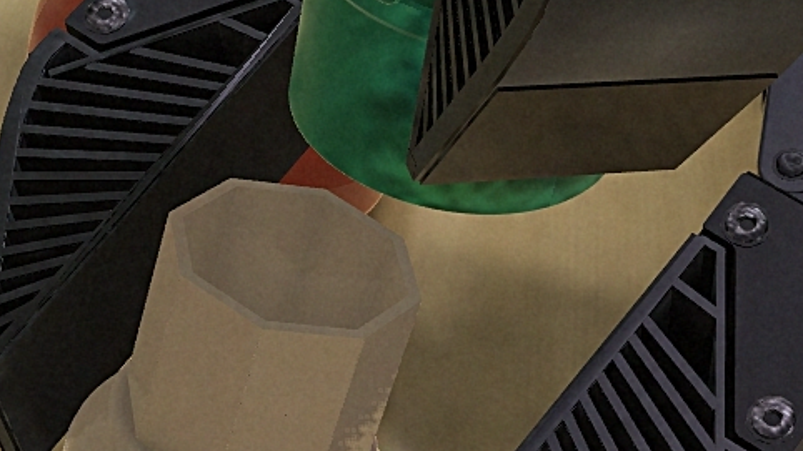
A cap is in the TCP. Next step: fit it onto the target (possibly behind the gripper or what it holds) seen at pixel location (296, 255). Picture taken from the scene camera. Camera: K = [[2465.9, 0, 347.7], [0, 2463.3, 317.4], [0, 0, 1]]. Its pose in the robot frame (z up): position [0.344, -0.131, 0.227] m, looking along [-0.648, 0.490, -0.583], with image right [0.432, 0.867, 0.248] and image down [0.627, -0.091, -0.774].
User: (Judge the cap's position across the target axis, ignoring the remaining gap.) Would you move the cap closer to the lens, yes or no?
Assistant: No

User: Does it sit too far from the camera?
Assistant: No.

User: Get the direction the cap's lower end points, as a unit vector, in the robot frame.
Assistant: [0.01, 0.11, -0.99]

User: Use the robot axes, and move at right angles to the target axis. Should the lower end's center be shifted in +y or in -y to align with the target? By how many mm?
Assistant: -y, 8 mm

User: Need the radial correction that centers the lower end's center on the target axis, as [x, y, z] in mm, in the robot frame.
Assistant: [-7.3, -8.3, 0.0]

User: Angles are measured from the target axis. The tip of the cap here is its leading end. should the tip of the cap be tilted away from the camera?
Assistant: no
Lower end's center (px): (453, 116)
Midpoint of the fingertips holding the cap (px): (489, 55)
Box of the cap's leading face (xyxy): [287, 24, 616, 216]
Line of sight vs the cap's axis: 56 degrees
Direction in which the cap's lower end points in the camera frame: [-0.14, 0.77, 0.62]
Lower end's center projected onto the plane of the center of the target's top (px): (394, 291)
